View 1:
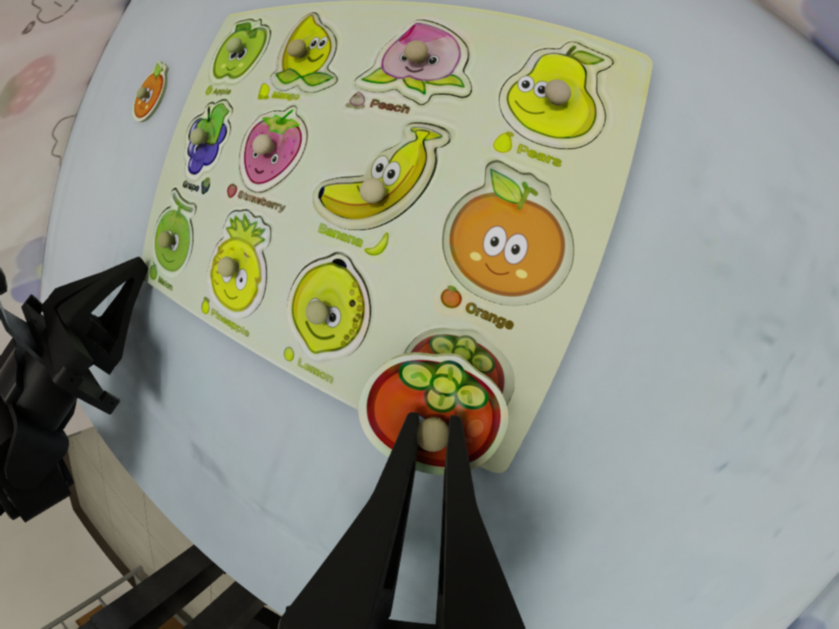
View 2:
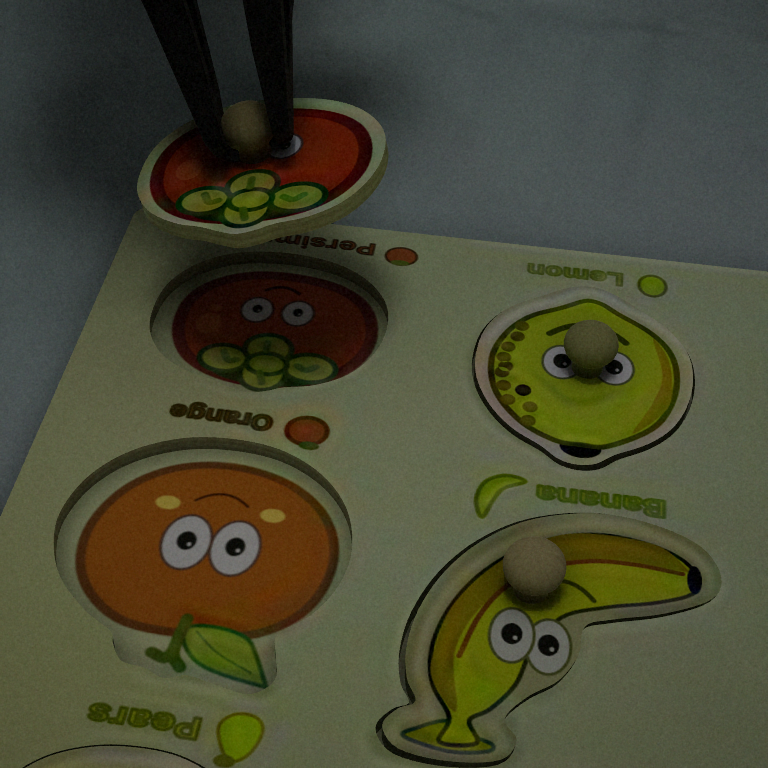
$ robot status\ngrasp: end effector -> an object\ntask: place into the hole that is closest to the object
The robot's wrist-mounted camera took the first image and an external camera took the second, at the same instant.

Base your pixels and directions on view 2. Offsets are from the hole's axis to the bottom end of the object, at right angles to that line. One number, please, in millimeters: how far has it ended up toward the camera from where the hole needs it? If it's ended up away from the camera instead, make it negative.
-2.1 mm

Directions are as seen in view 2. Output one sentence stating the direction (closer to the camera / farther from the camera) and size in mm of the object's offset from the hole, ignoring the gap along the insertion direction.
The object is 2.1 mm farther from the camera.

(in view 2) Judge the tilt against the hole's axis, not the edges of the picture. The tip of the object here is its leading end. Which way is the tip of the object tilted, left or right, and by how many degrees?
Right, 11 degrees
